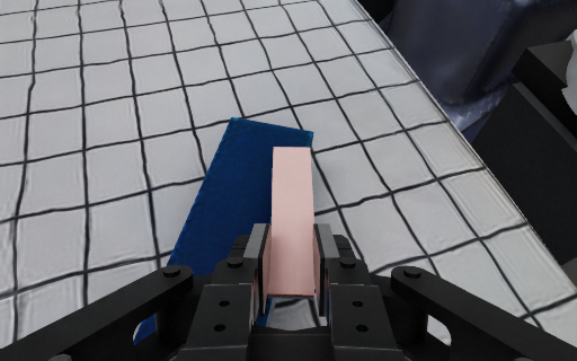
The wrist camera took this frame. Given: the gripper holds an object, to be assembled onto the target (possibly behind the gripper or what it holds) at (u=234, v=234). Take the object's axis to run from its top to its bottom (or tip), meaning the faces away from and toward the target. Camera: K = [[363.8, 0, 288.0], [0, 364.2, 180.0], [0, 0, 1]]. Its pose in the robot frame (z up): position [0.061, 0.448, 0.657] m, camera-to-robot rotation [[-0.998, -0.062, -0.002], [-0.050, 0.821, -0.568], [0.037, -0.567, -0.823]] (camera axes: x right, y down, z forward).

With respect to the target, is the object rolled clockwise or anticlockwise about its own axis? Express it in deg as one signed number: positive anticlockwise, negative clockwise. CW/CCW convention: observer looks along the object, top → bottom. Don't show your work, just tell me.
12
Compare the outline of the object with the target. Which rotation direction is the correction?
Clockwise
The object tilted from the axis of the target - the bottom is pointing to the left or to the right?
right
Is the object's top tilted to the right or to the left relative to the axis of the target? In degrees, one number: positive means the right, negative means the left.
-4
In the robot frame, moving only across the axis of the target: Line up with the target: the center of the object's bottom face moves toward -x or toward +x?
+x
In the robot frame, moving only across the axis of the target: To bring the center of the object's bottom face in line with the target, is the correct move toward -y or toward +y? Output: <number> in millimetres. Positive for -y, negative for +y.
-3
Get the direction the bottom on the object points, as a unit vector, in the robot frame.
[-0.05, -0.14, -0.99]
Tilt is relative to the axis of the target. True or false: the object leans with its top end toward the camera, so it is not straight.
True
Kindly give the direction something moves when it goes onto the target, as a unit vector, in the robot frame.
[0.00, 0.00, -1.00]
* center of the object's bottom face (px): x=291, y=218
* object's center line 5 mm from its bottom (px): x=291, y=214
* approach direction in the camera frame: [-0.04, 0.57, 0.82]
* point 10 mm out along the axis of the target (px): x=232, y=224
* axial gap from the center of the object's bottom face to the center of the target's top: 15 mm
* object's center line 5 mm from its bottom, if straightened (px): x=292, y=213
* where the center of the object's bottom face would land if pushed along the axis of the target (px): x=290, y=232
